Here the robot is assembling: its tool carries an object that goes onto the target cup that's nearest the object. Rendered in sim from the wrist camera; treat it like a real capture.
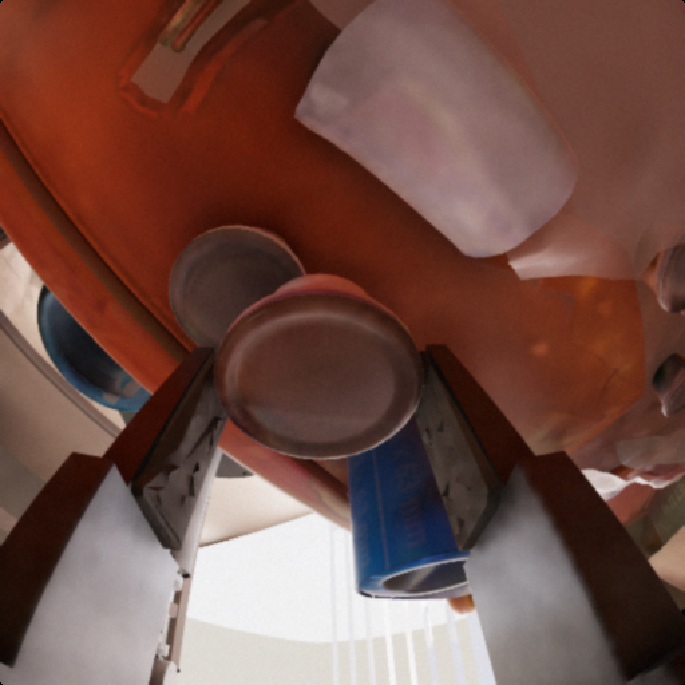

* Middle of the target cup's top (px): x=234, y=302
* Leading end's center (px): x=320, y=328
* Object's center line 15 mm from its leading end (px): x=319, y=363
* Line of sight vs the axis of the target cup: 31°
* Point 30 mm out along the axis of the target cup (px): x=200, y=371
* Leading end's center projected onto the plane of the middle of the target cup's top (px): x=321, y=314
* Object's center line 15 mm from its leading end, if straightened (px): x=319, y=364
